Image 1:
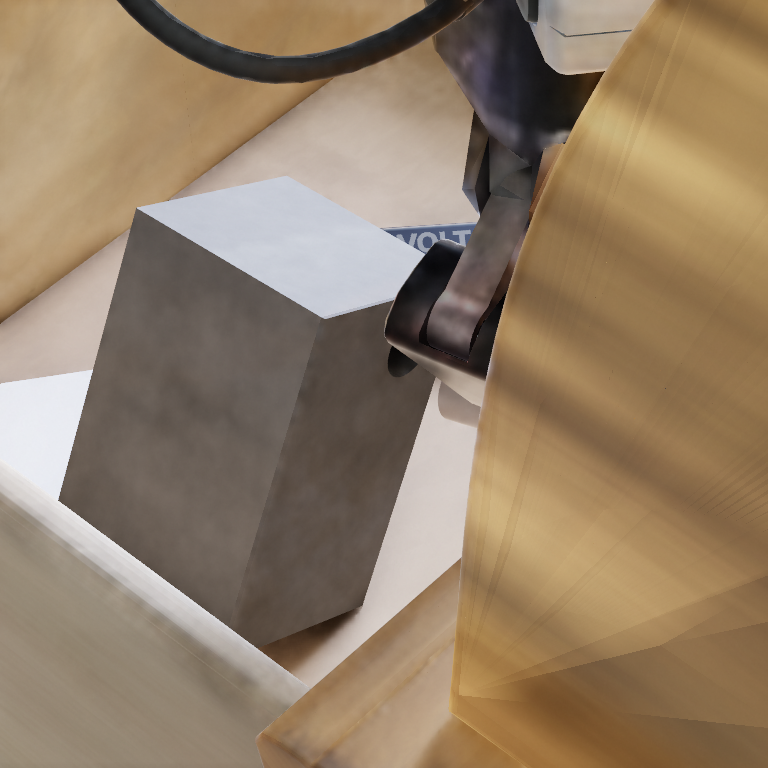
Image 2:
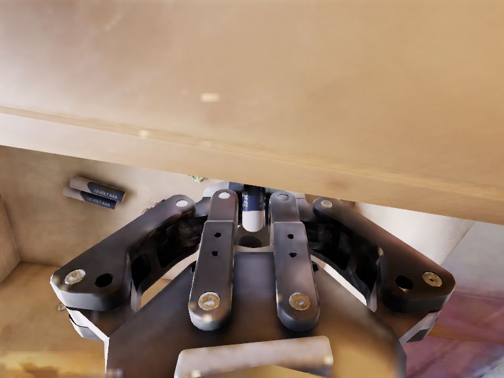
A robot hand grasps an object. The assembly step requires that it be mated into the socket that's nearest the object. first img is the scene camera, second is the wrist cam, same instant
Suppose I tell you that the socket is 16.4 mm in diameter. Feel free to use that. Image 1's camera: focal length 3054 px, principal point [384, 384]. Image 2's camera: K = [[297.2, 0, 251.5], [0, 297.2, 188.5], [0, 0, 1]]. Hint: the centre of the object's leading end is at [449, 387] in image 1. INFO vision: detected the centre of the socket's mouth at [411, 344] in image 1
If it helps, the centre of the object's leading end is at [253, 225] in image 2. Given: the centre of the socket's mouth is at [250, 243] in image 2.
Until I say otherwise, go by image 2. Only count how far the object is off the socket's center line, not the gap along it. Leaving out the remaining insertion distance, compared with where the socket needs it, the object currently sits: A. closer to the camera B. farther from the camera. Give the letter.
B
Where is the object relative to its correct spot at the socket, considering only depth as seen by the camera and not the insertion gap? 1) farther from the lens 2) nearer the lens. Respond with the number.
1
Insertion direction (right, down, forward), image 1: [-0.76, -0.45, 0.46]
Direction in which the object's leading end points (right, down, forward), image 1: [-0.83, -0.26, 0.50]
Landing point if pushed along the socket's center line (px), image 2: [250, 237]
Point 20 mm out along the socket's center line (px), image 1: [480, 385]
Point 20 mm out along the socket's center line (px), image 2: [254, 221]
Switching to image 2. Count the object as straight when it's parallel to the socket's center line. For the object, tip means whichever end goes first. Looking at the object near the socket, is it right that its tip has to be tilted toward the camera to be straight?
Yes
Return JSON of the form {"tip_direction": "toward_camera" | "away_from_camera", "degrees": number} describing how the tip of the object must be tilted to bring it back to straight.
{"tip_direction": "toward_camera", "degrees": 10}
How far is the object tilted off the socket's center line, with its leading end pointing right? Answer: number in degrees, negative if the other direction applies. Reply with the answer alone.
7
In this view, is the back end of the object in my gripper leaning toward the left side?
Yes
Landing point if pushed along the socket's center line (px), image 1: [411, 364]
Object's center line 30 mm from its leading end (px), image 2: [253, 192]
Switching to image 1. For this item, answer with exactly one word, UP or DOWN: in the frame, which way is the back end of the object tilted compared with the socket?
UP
